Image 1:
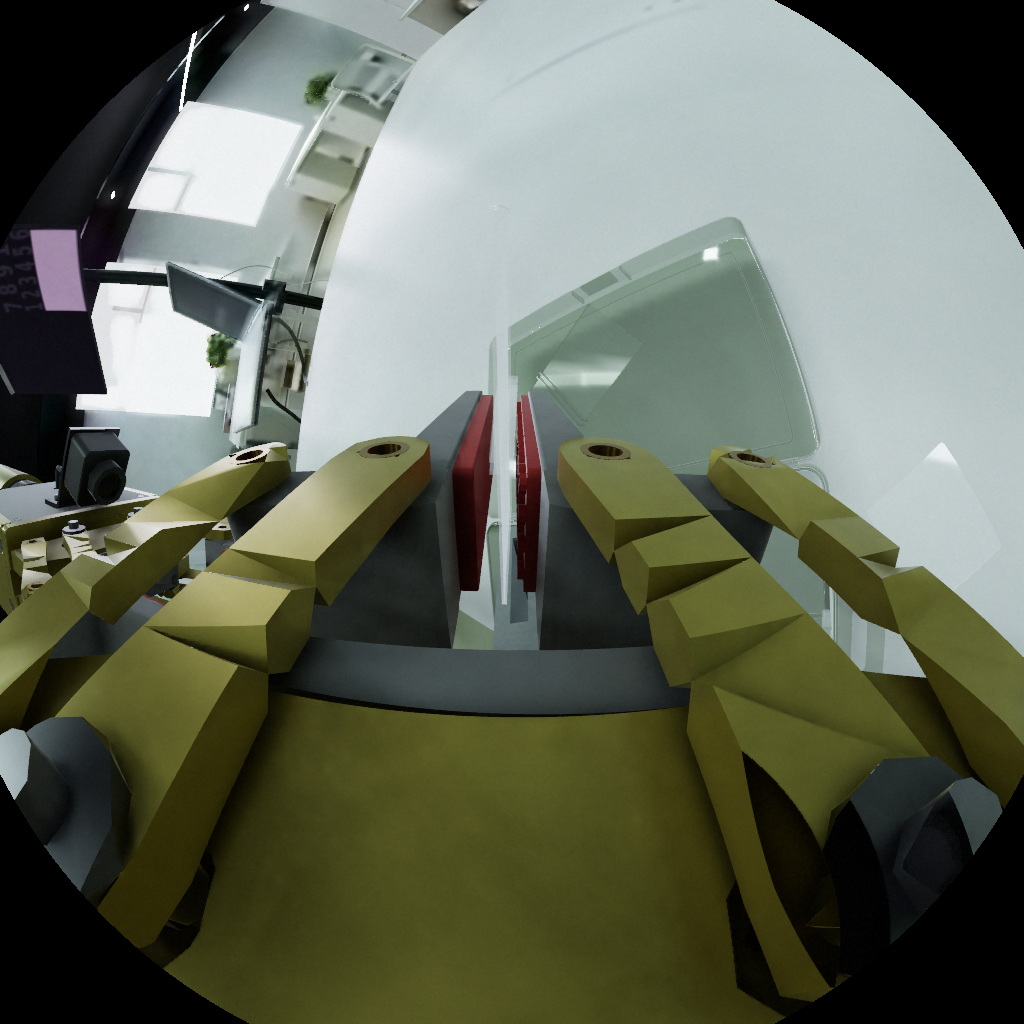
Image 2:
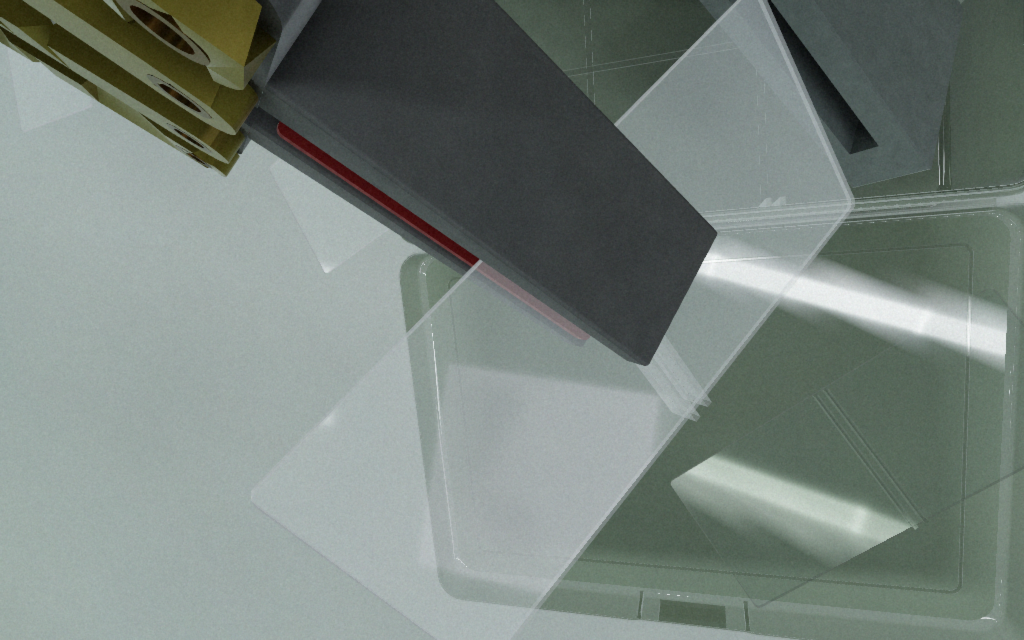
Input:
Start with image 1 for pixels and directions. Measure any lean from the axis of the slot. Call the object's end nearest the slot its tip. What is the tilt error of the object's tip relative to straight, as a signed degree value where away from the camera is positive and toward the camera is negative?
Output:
+17°
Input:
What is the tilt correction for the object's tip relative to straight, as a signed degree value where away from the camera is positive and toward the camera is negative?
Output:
-17°
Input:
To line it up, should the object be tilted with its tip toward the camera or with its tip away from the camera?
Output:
Tilt it 17° with its tip toward the camera.
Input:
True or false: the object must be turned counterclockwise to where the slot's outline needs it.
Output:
True
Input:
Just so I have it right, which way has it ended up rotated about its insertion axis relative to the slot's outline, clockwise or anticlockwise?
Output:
Clockwise
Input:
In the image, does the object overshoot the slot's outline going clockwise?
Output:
Yes.
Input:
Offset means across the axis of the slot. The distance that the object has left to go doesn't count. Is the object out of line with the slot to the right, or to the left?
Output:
left
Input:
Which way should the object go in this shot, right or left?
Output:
It should go right.
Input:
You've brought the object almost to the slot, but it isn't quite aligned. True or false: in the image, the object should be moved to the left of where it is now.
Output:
False
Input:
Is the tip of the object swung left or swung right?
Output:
It's swung left.
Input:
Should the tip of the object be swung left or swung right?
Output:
It should be swung right.
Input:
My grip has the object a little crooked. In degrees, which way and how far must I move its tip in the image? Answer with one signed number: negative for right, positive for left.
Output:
-9°
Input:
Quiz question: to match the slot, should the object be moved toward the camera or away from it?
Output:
Toward it
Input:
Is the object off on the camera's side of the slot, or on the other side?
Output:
the other side
